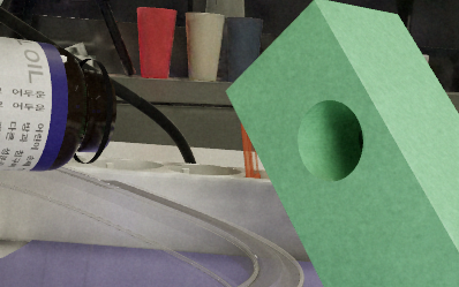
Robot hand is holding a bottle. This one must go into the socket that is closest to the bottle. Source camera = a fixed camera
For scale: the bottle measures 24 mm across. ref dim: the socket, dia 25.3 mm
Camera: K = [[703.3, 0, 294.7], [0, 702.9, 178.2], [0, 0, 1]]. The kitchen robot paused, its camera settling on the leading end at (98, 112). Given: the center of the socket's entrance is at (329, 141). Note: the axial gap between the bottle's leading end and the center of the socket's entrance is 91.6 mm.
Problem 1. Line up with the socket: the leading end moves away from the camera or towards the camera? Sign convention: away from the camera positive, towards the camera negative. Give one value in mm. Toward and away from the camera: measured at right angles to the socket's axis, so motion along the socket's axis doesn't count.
12.5

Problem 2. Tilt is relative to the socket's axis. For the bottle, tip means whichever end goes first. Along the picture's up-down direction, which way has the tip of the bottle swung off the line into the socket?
Downward

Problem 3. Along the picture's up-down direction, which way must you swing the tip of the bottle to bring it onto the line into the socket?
Upward

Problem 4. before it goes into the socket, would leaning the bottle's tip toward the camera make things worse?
yes

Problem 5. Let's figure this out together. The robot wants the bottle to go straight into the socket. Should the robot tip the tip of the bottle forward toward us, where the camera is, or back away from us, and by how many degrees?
Back away from us, 10 degrees.
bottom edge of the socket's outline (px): (330, 181)
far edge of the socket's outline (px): (297, 141)
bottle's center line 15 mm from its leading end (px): (21, 105)
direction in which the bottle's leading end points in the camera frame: [0.77, 0.02, 0.64]
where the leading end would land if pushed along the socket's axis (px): (362, 111)
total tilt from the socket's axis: 11°
